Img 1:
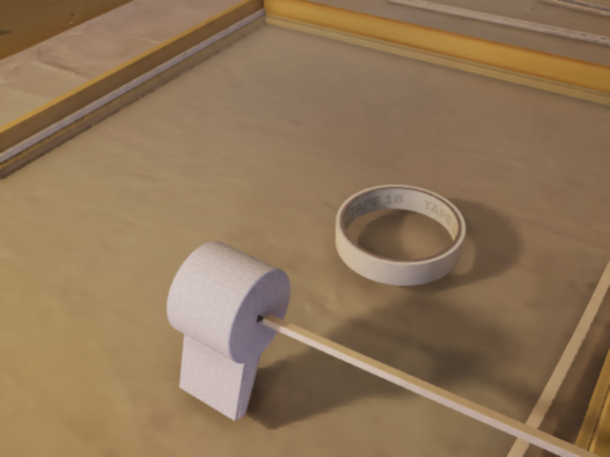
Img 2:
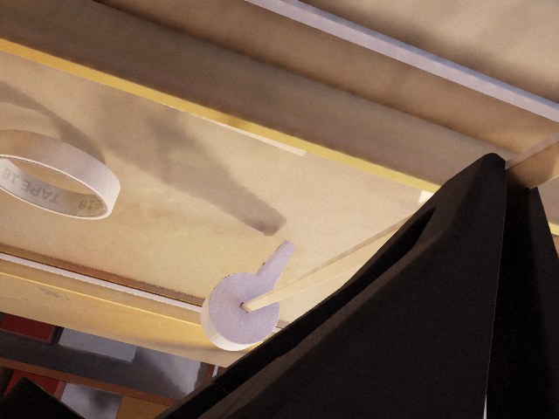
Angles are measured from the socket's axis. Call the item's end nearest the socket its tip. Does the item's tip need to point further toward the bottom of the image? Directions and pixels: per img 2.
Yes
